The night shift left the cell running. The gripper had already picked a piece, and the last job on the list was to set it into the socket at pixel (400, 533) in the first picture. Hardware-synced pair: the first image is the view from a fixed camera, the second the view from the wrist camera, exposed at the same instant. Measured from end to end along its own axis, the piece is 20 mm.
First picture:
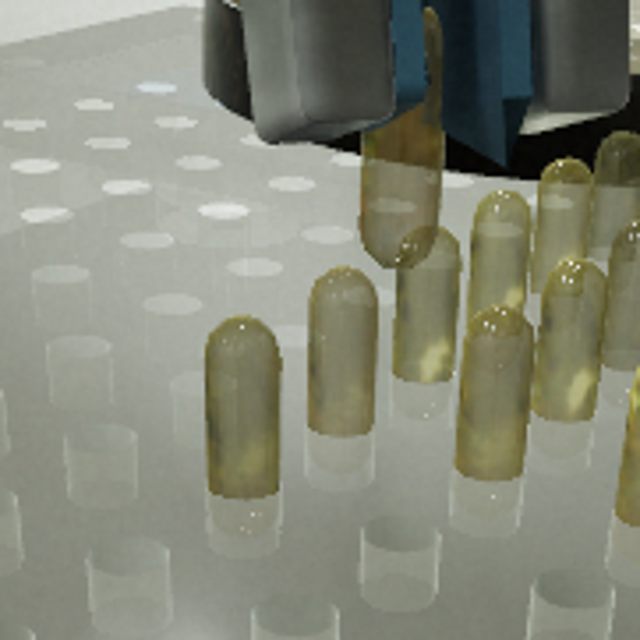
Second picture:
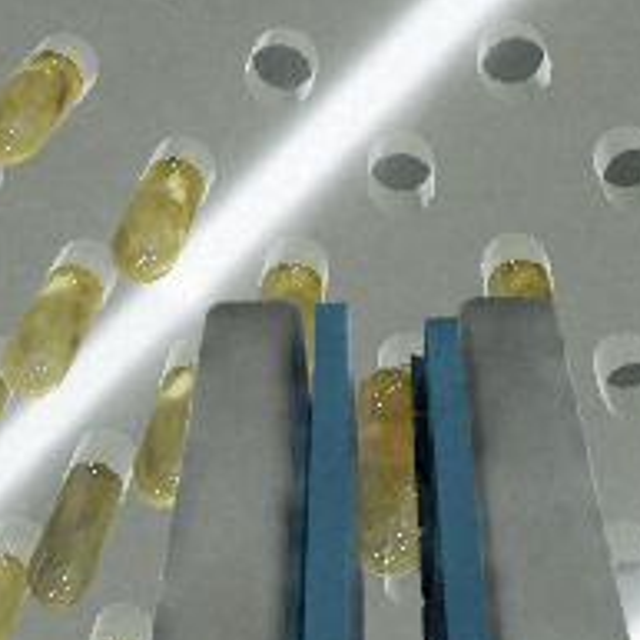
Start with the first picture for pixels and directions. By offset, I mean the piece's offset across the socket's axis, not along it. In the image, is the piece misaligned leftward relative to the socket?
Yes
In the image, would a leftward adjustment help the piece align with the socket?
No
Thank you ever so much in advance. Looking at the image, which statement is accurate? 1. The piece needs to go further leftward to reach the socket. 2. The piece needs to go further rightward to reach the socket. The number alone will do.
2
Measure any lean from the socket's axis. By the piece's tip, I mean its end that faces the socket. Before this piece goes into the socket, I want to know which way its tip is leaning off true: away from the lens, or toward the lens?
Away from the lens
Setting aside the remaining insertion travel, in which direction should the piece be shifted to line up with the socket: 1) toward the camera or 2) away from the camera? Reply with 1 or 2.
1
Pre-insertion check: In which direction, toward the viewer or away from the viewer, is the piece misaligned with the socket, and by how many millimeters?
Away from the viewer, 8 mm
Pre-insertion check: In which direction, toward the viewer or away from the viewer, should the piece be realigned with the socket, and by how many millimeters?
Toward the viewer, 8 mm
